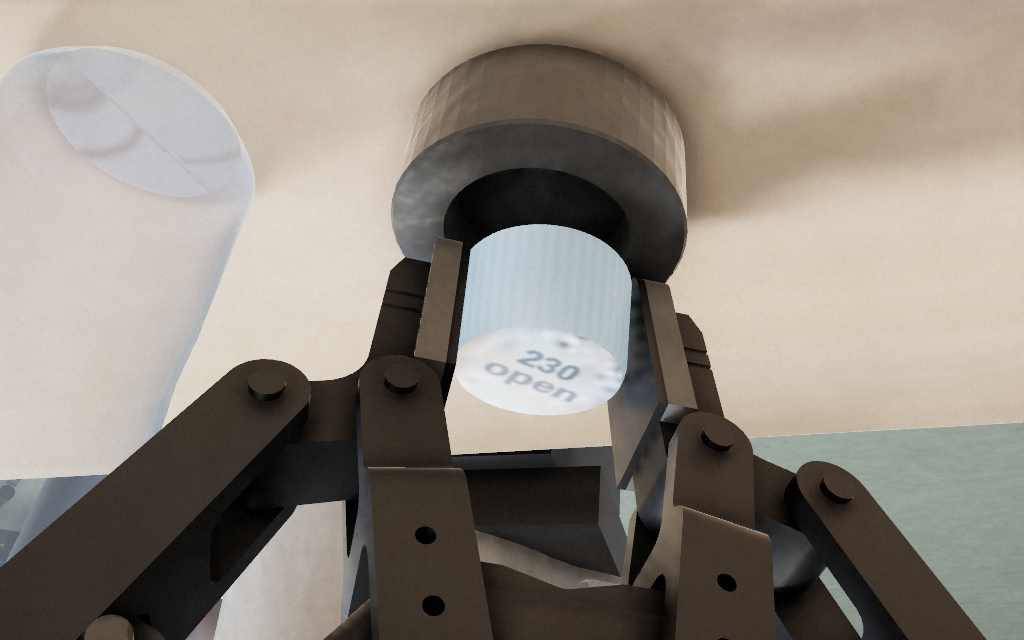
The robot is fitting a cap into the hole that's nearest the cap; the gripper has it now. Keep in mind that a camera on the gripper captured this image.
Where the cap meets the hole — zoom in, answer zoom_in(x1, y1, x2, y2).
zoom_in(320, 60, 670, 410)
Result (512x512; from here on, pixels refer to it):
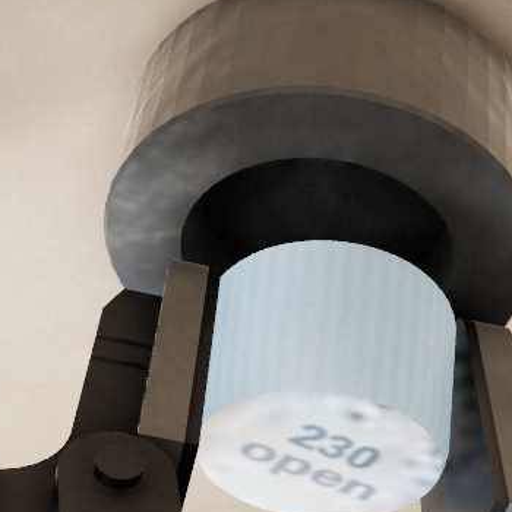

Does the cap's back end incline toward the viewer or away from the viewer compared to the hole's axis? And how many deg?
away, 3°

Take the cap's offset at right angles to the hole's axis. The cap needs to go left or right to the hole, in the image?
Left

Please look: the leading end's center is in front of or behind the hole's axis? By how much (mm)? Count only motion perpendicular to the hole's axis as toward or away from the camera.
behind, 8.2 mm

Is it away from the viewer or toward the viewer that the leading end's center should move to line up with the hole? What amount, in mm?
toward, 8.2 mm
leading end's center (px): (329, 320)
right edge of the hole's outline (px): (454, 275)
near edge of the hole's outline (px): (327, 158)
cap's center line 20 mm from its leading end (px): (318, 445)
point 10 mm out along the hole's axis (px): (310, 318)
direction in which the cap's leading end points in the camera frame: [0.09, -0.82, 0.56]
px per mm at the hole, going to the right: 7.6
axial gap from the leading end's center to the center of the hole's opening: 3.0 mm
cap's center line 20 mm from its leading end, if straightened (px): (317, 441)
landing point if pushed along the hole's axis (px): (331, 303)
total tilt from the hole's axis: 3°
